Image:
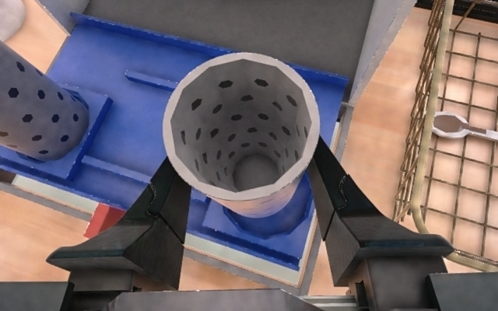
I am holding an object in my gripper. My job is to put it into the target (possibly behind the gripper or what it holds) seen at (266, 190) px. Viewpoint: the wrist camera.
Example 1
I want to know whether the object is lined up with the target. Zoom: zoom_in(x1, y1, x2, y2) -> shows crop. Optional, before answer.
zoom_in(170, 0, 430, 260)
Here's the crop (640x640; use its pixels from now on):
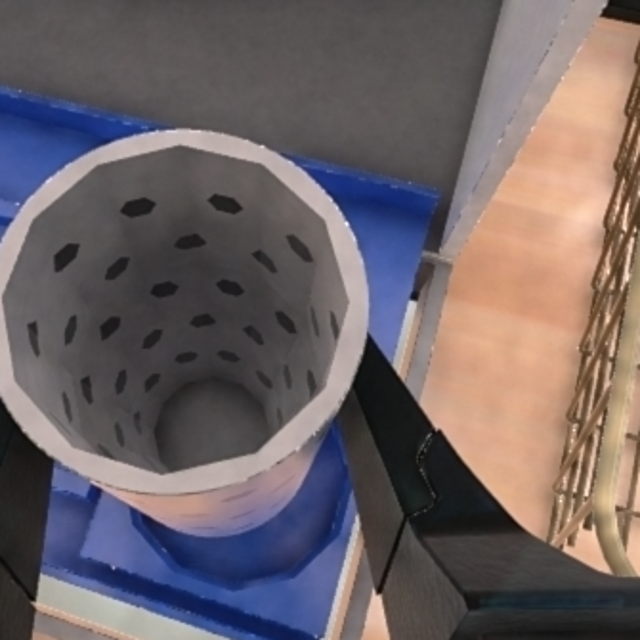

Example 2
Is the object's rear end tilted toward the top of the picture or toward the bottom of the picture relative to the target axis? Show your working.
Bottom at (212, 435)
50 mm back along its center line: (200, 394)
If it were straight, that would be at (202, 383)
The difference has a component of 10.3 px toward the bottom of the picture
At about 4.23 px/mm, that's 10.3 / 4.23 = 2.4 mm
Its rear end leans asin(2.4 / 50) = 3° that way, so its bottom points toward the top of the picture
So: down

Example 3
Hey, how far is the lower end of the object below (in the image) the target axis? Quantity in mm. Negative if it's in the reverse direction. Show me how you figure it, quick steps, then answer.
Bottom at (212, 435), target at (237, 470)
Gap along the axis ≈ 3.5 mm
Pushed straight in, it lands at (213, 438)
Its miss has a component of 32.6 px toward the top of the picture
Scale that way ≈ 3.35 px/mm
Offset = 32.6 / 3.35 = 9.7 mm
So: -9.7

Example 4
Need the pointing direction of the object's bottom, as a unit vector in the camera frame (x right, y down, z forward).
[0.08, 0.26, 0.96]

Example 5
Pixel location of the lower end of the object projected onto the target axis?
(237, 468)

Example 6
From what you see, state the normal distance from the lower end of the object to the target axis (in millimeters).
12.0 mm
